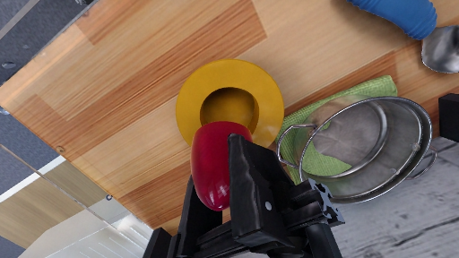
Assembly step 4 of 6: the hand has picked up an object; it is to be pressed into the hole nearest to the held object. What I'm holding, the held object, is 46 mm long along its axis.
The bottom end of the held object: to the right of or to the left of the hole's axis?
Left

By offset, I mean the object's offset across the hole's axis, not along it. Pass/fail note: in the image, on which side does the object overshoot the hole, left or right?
Left

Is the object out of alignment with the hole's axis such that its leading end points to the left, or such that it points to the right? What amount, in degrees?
0°
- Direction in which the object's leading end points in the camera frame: [-0.05, -0.69, 0.72]
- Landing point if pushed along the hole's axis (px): (223, 138)

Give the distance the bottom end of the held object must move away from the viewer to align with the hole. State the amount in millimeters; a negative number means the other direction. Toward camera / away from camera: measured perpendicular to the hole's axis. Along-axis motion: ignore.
-16

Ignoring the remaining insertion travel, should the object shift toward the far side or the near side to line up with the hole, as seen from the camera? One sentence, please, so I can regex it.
It should shift toward the near side.

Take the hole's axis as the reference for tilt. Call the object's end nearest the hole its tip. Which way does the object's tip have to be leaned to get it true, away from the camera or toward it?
Away

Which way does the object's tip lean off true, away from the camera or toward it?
Toward
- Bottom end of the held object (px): (223, 142)
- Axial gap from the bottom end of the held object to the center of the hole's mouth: 8 mm
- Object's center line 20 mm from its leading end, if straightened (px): (223, 159)
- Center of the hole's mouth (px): (230, 118)
